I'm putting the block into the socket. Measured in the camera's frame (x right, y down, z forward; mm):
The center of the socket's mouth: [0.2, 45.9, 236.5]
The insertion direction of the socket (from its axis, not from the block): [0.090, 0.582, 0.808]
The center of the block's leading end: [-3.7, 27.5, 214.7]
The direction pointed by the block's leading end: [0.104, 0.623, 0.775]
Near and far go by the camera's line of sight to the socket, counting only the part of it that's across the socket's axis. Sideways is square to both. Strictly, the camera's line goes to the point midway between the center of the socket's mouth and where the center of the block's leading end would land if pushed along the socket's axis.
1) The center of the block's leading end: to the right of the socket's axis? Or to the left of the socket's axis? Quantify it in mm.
Left, 1 mm

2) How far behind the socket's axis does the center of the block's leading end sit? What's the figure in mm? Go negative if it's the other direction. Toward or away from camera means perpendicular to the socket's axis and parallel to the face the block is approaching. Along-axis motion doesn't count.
2

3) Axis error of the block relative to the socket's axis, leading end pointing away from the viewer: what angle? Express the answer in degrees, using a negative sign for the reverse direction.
-3
